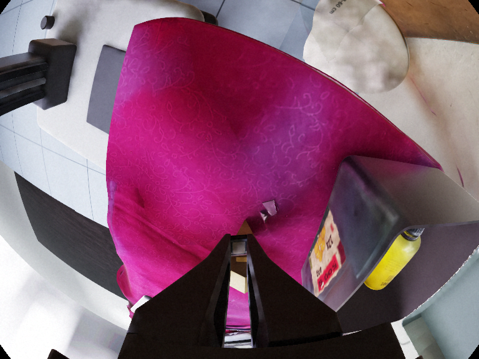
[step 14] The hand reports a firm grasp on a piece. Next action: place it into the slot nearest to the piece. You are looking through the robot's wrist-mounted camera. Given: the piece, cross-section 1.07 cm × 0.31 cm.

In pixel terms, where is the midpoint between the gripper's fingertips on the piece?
[238, 241]
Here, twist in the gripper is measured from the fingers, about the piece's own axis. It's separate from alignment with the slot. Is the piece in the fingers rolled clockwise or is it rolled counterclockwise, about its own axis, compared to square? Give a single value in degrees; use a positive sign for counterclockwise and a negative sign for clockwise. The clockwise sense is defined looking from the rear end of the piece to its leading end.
7
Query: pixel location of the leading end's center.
[238, 254]
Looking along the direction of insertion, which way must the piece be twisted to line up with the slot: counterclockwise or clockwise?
clockwise
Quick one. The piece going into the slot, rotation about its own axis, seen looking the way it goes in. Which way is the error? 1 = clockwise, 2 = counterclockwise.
2
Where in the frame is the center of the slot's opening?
[245, 259]
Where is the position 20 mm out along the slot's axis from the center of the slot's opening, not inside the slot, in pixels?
[245, 239]
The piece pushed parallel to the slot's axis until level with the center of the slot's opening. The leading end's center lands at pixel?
[238, 262]
